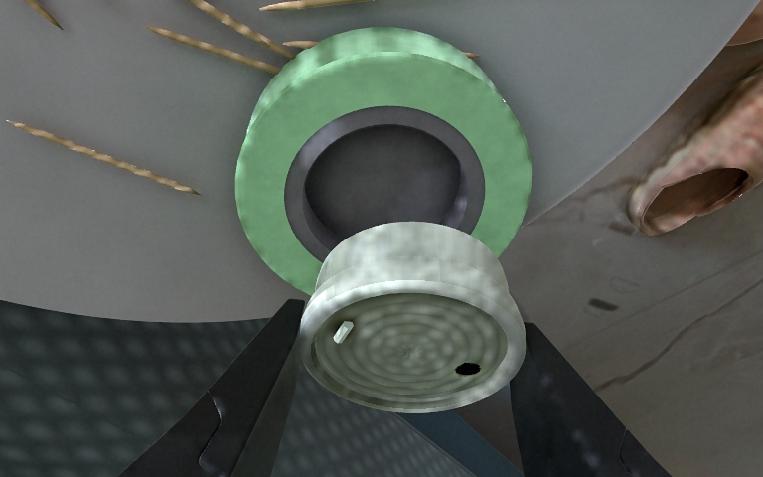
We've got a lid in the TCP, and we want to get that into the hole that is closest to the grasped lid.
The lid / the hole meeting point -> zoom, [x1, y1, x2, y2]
[210, 20, 630, 440]
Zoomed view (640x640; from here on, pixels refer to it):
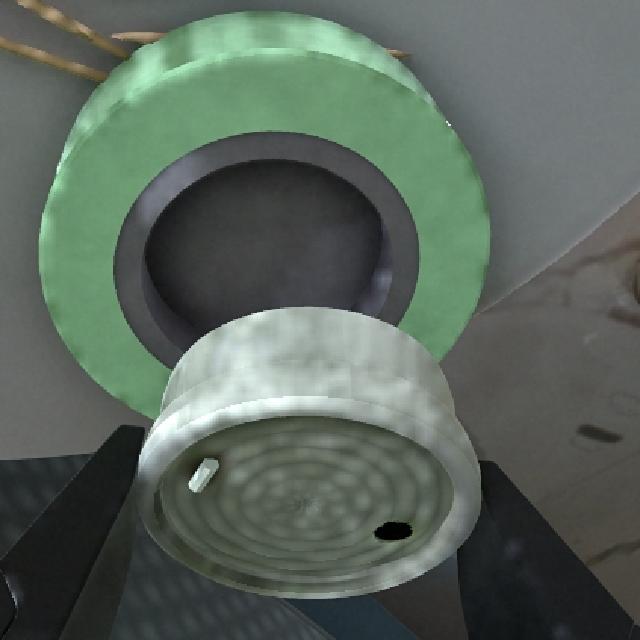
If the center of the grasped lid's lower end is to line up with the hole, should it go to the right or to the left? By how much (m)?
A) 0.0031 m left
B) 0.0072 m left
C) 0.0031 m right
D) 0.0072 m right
A
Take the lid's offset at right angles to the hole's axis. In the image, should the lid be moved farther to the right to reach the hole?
No
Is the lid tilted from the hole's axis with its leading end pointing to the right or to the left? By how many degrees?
right, 7.3 degrees
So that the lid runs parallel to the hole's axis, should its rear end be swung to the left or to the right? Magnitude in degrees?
right, 7.3 degrees
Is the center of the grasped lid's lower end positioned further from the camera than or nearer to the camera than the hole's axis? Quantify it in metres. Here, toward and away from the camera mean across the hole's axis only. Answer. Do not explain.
further, 0.0010 m
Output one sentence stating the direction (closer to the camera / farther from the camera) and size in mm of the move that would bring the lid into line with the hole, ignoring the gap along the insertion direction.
Move it 1.0 mm closer to the camera.
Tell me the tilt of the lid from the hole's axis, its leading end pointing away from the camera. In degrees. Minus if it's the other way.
-7.2
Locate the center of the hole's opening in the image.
(268, 277)
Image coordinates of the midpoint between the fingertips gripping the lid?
(298, 464)
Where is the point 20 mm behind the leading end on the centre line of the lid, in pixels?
(306, 515)
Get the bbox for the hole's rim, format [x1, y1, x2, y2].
[140, 159, 392, 376]
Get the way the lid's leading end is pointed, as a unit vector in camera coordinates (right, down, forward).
[0.04, -0.69, 0.72]
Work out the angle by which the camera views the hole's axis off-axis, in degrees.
31.8 degrees
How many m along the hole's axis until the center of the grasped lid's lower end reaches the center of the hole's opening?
0.0418 m
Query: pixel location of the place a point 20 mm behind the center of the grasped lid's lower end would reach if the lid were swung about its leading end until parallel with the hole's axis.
(322, 503)
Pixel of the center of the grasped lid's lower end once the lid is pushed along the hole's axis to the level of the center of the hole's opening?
(283, 279)
